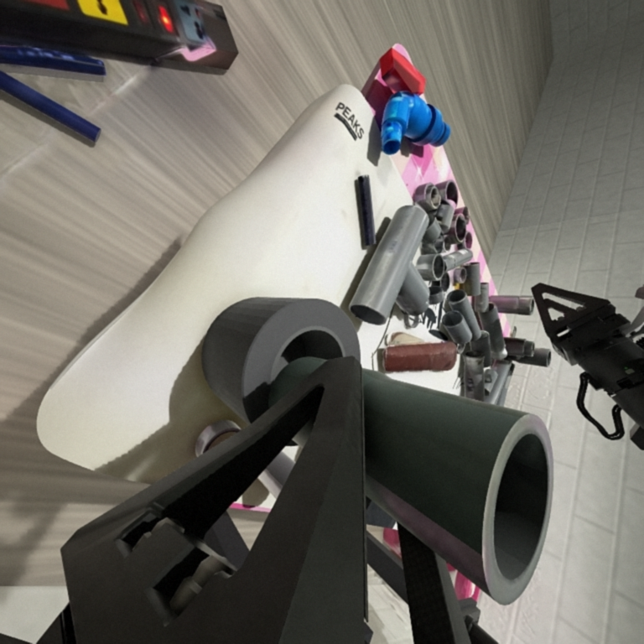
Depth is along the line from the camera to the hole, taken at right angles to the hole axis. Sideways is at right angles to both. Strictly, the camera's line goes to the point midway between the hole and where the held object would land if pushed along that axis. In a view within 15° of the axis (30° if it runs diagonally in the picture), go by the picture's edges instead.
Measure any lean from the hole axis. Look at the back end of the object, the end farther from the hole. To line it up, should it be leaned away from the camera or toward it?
Away
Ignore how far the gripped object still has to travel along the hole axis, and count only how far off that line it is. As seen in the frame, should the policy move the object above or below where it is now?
Above
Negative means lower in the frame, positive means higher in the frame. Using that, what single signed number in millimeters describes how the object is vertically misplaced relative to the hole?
-11.7 mm
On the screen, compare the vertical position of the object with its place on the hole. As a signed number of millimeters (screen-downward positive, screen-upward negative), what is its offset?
+11.7 mm
